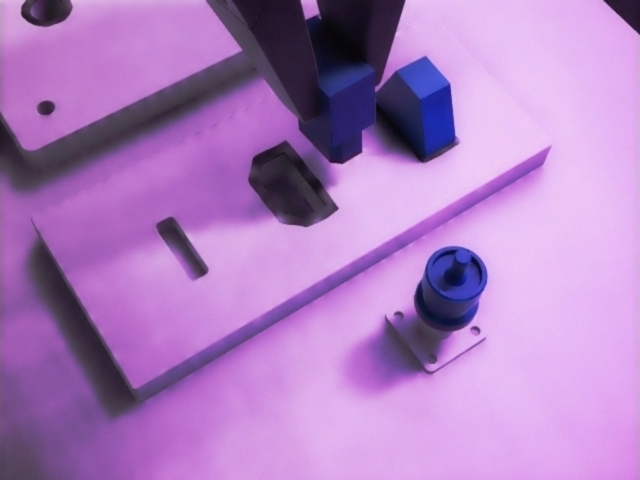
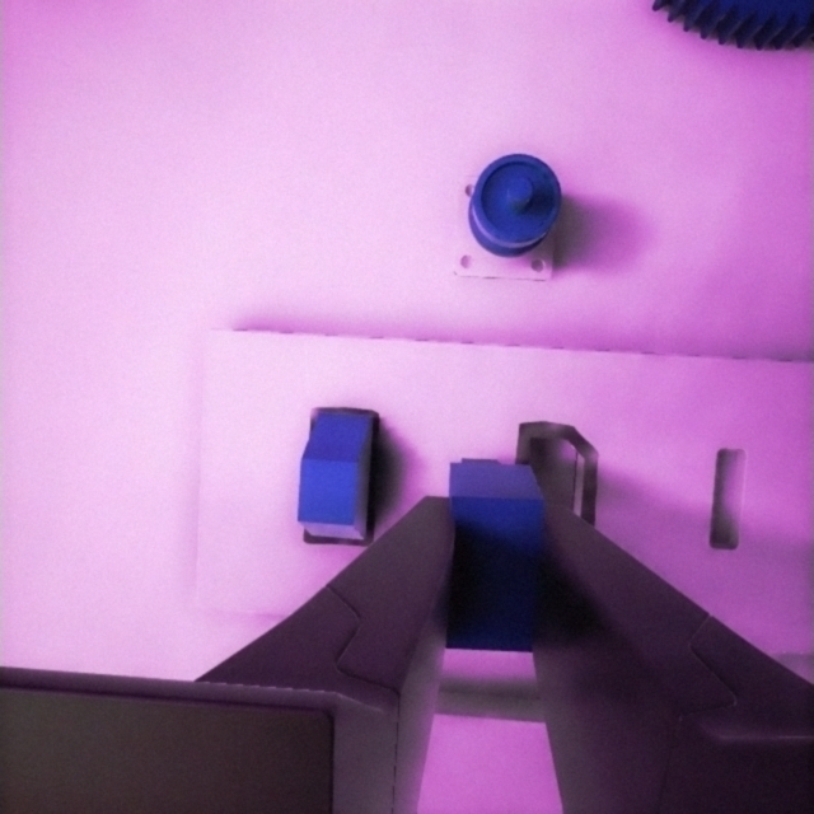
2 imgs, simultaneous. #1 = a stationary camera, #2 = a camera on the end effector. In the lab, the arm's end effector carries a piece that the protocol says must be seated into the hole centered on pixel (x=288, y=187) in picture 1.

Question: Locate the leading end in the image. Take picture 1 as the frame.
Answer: (328, 138)
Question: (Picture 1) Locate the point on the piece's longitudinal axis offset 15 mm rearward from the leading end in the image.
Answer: (325, 93)
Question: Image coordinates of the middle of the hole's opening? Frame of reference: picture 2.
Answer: (554, 491)
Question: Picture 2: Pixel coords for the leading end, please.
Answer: (483, 508)
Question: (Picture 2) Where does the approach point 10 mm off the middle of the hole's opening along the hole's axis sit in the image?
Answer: (562, 502)
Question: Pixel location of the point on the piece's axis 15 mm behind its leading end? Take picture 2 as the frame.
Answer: (488, 542)
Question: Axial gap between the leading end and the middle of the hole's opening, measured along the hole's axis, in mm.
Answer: 7.9 mm
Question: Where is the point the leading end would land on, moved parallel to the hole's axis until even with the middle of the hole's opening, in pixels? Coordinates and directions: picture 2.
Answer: (481, 499)
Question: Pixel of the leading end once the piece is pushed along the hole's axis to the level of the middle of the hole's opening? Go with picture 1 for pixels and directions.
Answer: (326, 157)
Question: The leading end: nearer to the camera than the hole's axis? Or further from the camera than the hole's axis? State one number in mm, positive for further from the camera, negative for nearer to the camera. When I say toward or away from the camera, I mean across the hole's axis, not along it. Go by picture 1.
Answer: 9.0
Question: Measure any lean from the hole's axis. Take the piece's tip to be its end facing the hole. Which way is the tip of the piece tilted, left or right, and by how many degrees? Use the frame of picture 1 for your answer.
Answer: Right, 5 degrees
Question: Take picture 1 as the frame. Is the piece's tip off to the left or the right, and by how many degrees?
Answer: The right, 5°
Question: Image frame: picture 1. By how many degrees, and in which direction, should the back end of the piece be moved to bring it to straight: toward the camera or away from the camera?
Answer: 5°, toward the camera
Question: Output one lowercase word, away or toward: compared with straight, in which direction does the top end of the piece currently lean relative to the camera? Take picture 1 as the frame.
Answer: away
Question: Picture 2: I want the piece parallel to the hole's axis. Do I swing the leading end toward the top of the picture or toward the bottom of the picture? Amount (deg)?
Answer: 7 deg down
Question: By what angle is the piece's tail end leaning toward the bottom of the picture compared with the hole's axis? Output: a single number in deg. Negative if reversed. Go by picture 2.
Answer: 7
